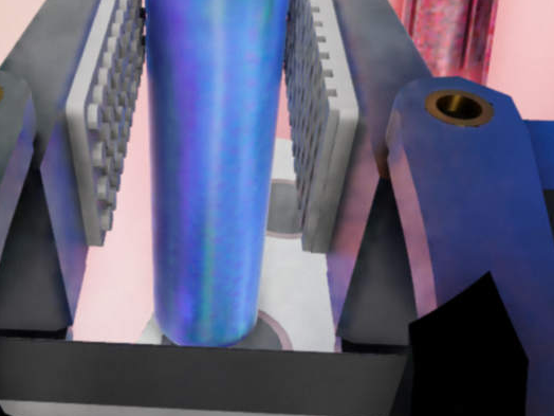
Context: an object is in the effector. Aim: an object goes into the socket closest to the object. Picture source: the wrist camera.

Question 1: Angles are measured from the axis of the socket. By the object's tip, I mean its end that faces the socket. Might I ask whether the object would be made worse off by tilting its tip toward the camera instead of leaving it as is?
Yes

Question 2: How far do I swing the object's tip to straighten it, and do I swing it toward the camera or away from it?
3.8°, away from the camera

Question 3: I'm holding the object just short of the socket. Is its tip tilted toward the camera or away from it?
Toward the camera.

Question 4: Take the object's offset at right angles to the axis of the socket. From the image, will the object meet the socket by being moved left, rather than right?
No

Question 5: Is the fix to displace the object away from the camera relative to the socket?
No
